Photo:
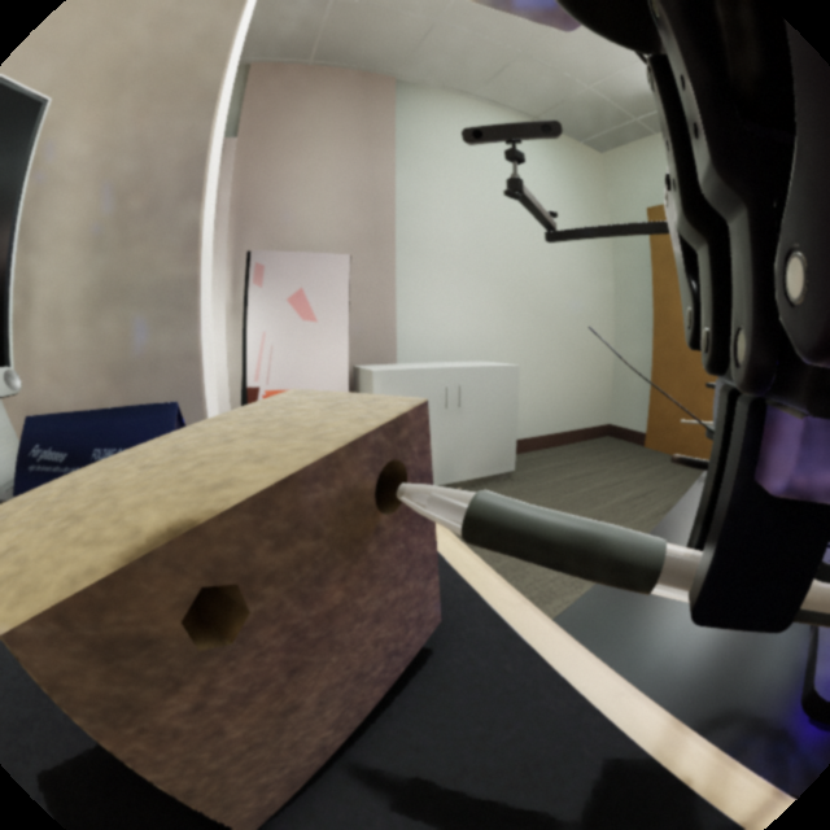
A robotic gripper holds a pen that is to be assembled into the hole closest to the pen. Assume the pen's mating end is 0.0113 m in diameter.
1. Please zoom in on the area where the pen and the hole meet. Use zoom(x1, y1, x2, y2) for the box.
zoom(350, 380, 570, 600)
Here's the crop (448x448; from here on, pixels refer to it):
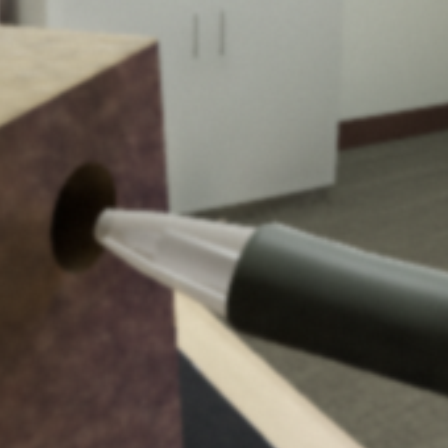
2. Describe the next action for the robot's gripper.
Swing the pen's rear end 5.8° toward the top of the picture and 3.1° to the near side, pivoting on its leading end. Then slide it straight in.
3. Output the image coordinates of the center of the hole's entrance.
[85, 218]
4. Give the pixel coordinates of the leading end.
[103, 225]
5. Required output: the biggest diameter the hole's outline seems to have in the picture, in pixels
115 px
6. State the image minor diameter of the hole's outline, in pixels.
62 px
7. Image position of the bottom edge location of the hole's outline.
[72, 274]
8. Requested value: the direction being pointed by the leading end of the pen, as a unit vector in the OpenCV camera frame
[-0.85, -0.20, 0.48]
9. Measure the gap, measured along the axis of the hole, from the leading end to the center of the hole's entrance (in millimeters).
2 mm
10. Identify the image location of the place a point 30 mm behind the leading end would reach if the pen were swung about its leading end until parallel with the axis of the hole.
[378, 282]
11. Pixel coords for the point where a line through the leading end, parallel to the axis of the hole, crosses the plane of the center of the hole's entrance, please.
[85, 221]
